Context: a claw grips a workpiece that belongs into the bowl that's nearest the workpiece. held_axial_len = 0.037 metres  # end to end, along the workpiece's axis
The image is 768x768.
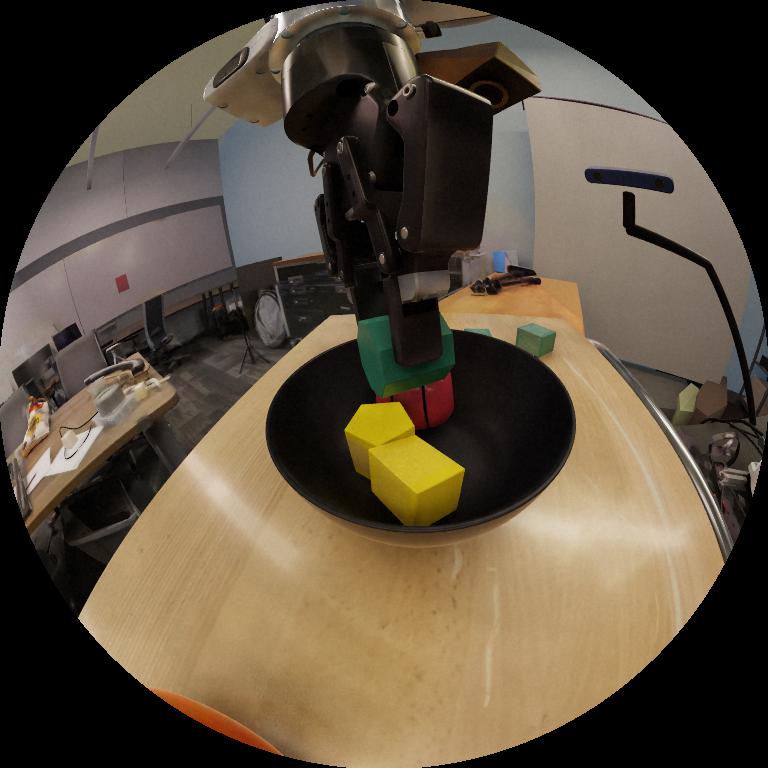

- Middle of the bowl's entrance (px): (419, 386)
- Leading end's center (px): (408, 383)
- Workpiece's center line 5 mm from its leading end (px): (407, 375)
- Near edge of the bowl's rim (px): (427, 526)
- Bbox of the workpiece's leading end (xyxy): [370, 370, 447, 400]
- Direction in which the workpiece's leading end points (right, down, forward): [0.16, 0.91, 0.37]
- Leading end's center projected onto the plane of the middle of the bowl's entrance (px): (408, 390)
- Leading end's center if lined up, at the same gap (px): (419, 379)
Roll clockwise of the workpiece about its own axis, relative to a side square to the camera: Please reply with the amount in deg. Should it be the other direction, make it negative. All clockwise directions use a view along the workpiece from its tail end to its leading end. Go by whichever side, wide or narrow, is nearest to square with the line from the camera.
-23
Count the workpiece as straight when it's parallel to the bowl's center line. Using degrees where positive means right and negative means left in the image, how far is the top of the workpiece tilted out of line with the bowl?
-4°
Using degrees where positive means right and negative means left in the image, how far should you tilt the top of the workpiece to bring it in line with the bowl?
4°
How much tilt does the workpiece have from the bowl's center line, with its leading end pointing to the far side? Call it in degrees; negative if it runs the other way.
-10
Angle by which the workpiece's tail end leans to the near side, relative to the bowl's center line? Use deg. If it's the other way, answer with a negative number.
-10
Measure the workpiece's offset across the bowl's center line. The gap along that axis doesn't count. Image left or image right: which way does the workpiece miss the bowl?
Image left
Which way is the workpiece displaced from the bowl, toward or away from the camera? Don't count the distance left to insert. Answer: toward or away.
toward
